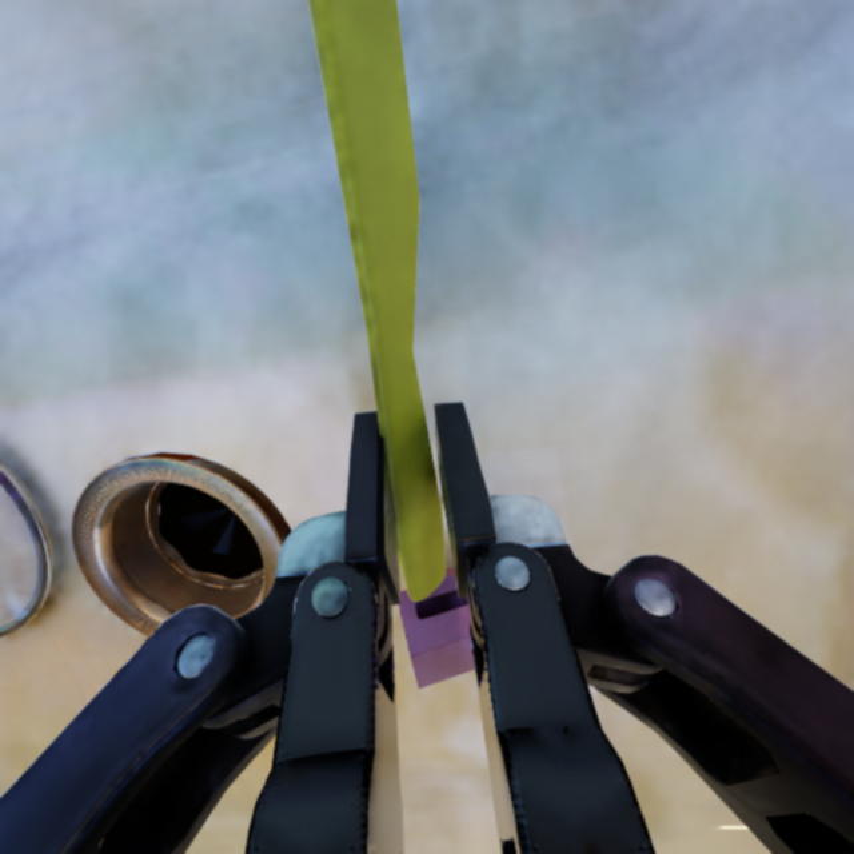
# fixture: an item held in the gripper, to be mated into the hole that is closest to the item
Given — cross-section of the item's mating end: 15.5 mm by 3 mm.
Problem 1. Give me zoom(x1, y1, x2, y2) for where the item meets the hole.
zoom(340, 440, 560, 660)
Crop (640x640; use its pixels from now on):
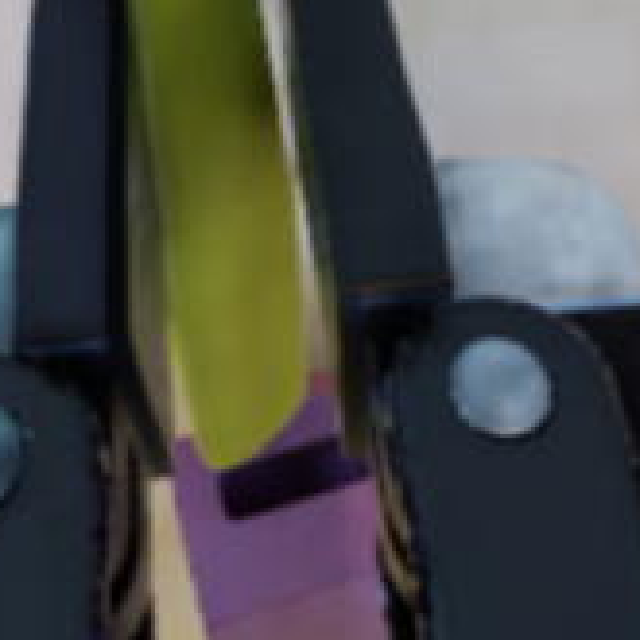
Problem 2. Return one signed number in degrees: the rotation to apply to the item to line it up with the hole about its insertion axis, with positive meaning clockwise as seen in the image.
27.6
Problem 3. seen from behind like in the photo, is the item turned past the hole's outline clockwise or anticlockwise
anticlockwise
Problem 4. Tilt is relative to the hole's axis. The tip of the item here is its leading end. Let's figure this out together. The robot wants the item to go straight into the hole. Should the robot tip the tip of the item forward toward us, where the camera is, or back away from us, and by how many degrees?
Back away from us, 3.5 degrees.
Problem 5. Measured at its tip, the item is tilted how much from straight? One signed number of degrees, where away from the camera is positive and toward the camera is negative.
-3.5°
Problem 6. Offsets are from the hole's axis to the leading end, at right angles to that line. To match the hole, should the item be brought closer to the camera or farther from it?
Farther
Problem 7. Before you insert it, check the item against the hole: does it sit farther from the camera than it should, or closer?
Closer
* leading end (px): (257,437)
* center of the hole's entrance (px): (297,474)
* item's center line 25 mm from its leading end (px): (234,281)
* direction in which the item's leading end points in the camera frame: [0.09, 0.82, 0.56]
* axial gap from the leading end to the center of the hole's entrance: 16.8 mm
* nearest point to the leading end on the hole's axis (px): (287,395)
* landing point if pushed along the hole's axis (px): (270,514)
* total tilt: 3.5°
